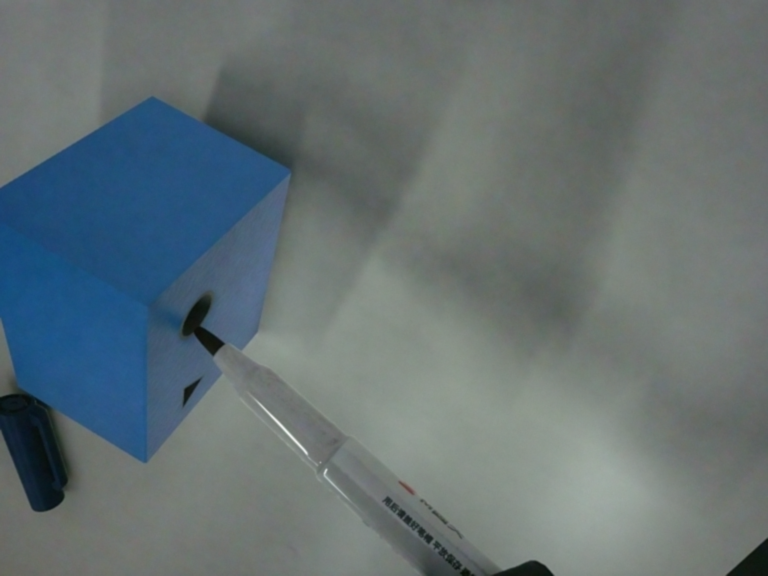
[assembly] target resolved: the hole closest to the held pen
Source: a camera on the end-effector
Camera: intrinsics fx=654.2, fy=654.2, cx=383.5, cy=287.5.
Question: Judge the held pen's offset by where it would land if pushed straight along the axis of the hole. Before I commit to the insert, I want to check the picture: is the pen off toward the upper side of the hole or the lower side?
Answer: It's off toward the lower side in the picture.
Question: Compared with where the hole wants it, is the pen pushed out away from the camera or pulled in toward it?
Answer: Pushed out
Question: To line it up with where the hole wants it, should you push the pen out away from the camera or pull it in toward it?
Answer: Pull in
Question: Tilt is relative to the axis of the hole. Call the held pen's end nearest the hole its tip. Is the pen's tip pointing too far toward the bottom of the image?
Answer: No
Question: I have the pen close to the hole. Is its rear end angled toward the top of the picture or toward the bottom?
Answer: Bottom
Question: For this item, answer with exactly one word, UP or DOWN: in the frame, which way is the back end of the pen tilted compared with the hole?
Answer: DOWN
